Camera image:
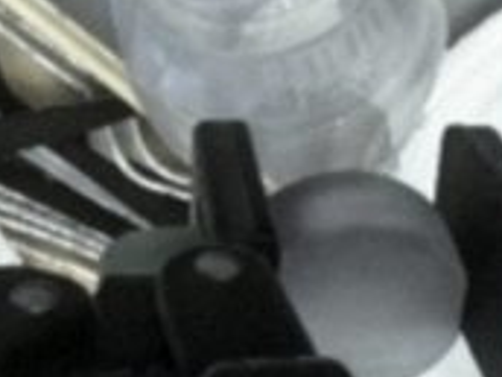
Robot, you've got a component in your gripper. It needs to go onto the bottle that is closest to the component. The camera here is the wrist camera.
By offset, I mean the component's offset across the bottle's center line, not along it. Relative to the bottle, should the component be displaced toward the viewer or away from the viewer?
Away from the viewer
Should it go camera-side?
No.
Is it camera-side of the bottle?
Yes.
